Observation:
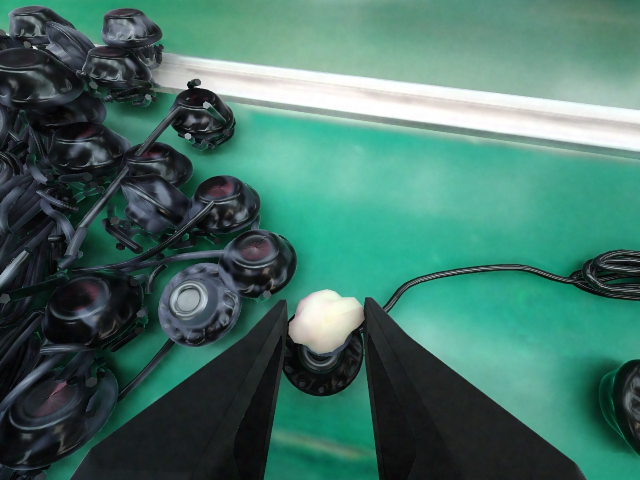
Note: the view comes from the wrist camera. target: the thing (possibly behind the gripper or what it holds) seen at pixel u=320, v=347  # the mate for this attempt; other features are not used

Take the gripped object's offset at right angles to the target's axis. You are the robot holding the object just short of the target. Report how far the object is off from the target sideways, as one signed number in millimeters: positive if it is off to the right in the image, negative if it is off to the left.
+2 mm

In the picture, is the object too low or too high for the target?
It's too high in the picture.
